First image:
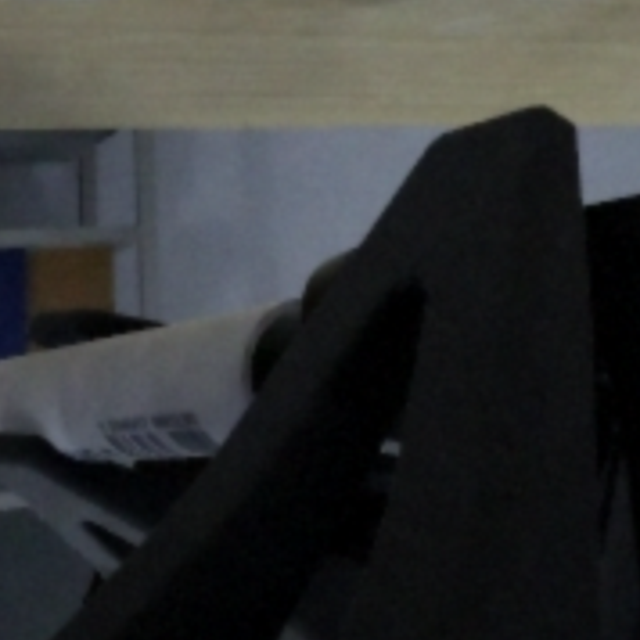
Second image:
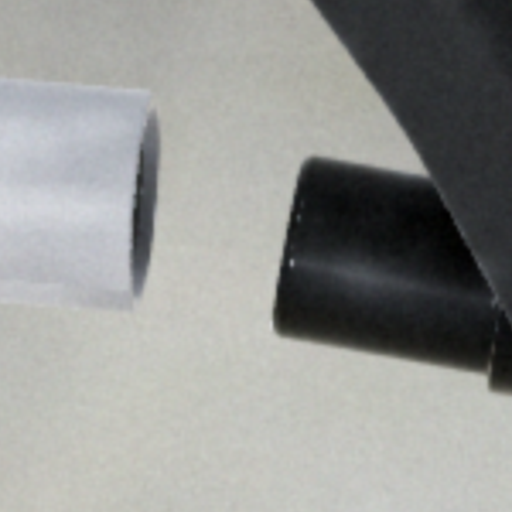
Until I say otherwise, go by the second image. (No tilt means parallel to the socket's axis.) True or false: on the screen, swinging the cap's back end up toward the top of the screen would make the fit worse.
False
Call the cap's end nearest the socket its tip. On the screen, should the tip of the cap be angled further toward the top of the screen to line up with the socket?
No
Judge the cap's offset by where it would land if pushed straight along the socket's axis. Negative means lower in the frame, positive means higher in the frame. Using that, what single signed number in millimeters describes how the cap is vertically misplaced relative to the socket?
-1.8 mm
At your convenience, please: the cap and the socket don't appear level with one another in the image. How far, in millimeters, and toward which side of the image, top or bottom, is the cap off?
Toward the bottom, 1.8 mm
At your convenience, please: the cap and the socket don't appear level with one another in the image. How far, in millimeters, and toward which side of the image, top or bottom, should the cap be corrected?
Toward the top, 1.8 mm
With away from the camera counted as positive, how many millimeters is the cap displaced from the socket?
3.8 mm
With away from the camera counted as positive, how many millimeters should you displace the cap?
-3.8 mm
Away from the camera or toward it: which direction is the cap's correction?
Toward the camera.
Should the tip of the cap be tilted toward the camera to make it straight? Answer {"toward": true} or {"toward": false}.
{"toward": false}
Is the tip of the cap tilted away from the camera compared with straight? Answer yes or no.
no
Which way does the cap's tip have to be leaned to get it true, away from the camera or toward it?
Away
